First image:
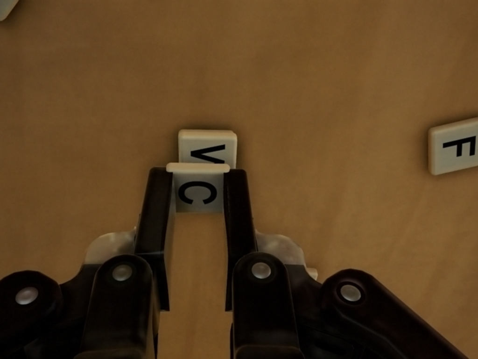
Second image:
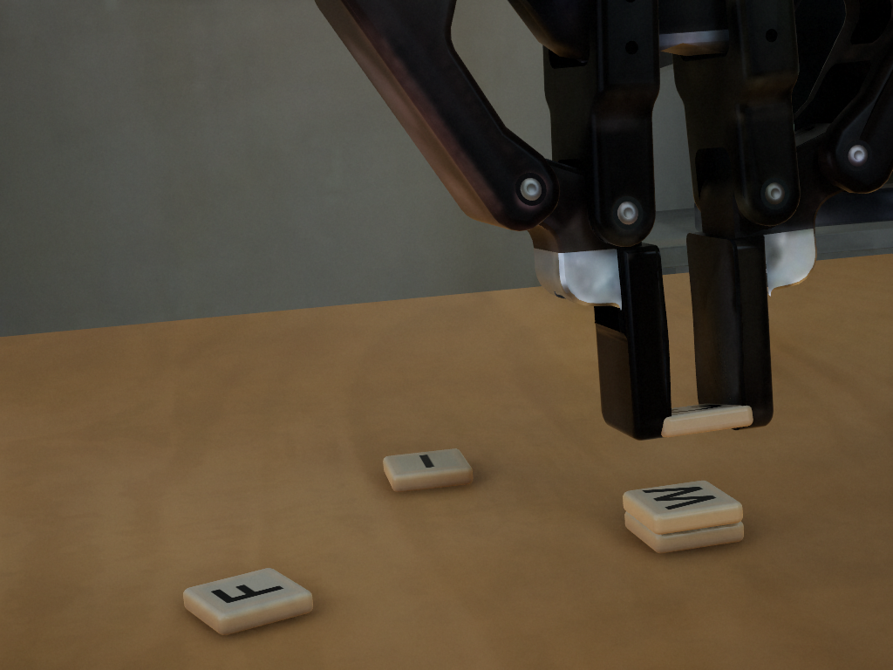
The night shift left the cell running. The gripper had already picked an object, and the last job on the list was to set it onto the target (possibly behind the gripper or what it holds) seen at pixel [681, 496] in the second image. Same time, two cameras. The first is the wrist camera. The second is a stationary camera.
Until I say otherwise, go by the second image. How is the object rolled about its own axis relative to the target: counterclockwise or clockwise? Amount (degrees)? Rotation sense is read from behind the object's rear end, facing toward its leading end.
Clockwise, 1°

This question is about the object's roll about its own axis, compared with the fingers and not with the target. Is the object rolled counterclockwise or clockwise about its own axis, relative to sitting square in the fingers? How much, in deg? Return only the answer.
Clockwise, 1°

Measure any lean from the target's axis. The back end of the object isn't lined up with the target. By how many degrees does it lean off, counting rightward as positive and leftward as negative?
-4°

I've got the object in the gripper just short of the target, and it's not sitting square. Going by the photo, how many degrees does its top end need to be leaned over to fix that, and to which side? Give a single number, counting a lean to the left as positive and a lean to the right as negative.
-4°

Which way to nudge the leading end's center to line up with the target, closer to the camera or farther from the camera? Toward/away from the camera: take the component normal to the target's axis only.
Closer

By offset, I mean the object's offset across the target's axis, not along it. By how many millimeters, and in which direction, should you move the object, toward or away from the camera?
1.0 mm toward the camera

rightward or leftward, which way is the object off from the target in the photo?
rightward

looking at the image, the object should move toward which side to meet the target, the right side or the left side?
the left side

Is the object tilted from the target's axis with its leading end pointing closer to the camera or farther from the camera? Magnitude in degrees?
Closer, 10°

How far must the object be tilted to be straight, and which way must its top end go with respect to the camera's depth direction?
10 degrees, top end toward the camera
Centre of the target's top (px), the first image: (208, 161)
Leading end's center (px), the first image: (198, 184)
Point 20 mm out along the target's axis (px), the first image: (207, 197)
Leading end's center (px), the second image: (693, 429)
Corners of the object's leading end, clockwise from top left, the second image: (632, 433), (719, 421), (756, 425), (664, 438)
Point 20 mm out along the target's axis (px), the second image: (676, 399)
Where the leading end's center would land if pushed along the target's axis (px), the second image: (695, 494)
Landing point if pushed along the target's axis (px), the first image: (199, 161)

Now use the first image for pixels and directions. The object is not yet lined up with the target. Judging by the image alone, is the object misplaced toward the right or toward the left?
Toward the left

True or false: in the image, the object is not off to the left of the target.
False
